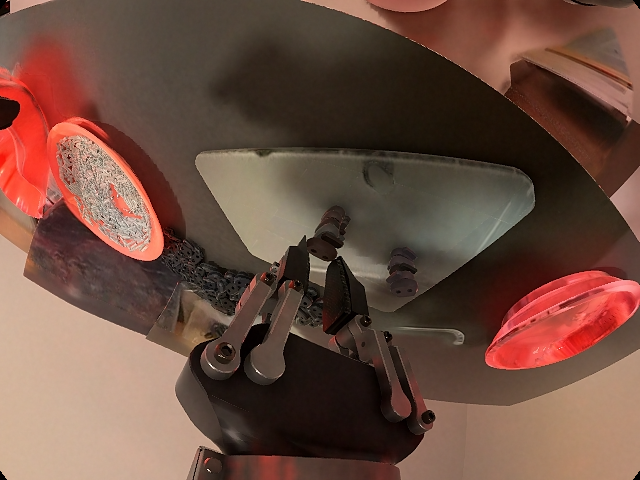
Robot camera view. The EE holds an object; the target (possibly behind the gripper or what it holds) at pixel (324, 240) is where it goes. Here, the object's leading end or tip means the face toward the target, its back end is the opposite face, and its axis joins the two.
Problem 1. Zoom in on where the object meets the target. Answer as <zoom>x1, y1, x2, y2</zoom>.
<zoom>270, 190, 370, 290</zoom>
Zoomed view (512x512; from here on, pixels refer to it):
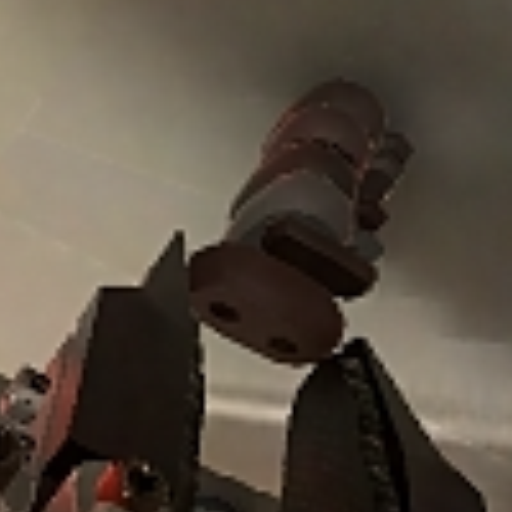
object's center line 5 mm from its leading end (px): (258,314)
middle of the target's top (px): (280,256)
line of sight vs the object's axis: 61°
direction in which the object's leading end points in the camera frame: [0.31, -0.81, 0.49]
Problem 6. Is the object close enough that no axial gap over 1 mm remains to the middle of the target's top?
no
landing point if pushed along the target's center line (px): (281,243)
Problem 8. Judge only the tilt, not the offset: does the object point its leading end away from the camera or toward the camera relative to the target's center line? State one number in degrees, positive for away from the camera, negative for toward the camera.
-12
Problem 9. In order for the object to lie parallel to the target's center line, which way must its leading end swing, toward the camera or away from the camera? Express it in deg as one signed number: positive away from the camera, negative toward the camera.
12
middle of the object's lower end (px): (270,282)
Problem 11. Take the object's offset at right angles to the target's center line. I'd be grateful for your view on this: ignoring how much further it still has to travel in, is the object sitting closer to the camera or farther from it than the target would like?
closer
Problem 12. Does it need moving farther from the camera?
Yes.
